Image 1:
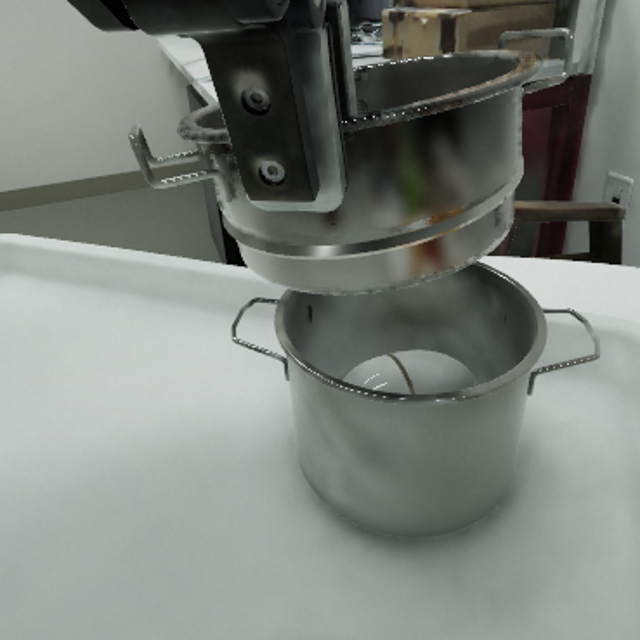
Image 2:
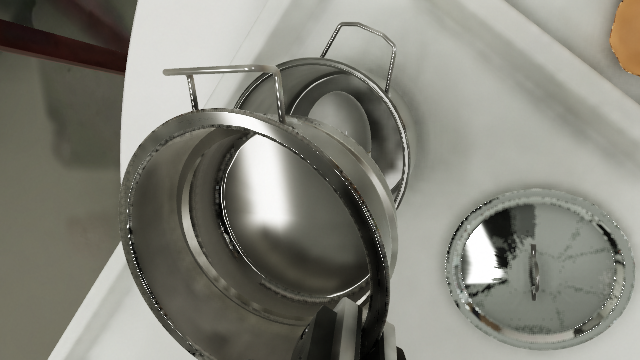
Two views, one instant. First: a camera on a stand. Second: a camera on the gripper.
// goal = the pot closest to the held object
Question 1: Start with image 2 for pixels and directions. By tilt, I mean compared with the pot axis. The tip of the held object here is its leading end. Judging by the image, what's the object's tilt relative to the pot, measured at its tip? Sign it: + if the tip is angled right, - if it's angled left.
5°

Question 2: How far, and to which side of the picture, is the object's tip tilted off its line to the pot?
5° to the right

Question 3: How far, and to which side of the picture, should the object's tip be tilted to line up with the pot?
5° to the left

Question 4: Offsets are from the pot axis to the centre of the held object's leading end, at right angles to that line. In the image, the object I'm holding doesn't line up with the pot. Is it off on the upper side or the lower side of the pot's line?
lower

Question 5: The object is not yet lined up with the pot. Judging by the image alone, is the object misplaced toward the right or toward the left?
Toward the right

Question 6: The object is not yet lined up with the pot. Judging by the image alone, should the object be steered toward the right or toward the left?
Toward the left

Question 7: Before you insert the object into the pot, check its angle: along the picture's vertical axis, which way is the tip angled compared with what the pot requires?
Up

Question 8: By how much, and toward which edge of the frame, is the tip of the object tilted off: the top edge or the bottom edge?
6° toward the top edge

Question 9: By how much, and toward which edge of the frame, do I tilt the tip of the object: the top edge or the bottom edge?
6° toward the bottom edge
